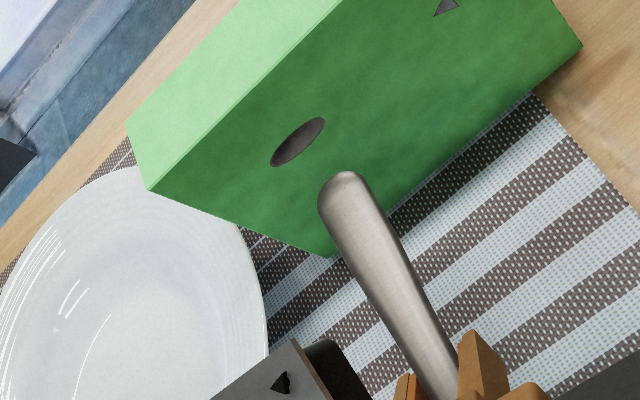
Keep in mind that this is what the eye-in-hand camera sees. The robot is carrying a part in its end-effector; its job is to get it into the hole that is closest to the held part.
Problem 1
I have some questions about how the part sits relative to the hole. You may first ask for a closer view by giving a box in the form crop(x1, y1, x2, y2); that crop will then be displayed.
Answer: crop(230, 50, 560, 380)
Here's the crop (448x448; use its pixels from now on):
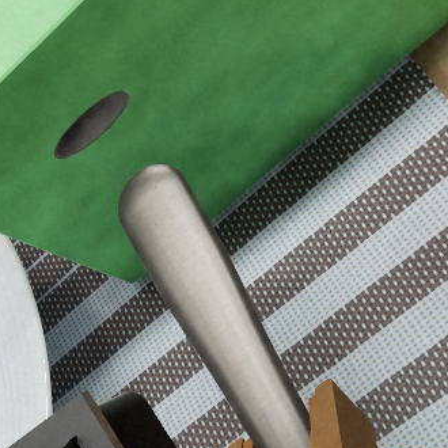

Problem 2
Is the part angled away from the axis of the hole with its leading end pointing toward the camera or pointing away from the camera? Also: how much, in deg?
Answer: toward, 8 degrees

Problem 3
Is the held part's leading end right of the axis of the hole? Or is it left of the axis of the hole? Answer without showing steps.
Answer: right

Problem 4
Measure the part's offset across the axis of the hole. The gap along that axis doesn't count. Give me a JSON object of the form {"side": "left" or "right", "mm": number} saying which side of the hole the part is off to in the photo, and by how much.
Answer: {"side": "right", "mm": 4.5}

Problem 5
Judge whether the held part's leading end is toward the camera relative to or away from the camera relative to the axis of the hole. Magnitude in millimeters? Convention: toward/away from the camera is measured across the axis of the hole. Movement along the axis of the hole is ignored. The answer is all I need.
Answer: away, 3.8 mm
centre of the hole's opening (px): (90, 125)
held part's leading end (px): (137, 173)
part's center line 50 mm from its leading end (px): (236, 353)
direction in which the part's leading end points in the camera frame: [-0.42, -0.79, 0.45]
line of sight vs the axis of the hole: 50 degrees
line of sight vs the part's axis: 62 degrees

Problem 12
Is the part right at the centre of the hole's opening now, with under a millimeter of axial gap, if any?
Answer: no
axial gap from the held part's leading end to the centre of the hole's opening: 16.8 mm
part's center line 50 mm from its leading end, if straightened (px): (229, 343)
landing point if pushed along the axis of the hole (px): (111, 125)
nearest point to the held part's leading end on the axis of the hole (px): (116, 174)
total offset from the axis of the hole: 5.8 mm
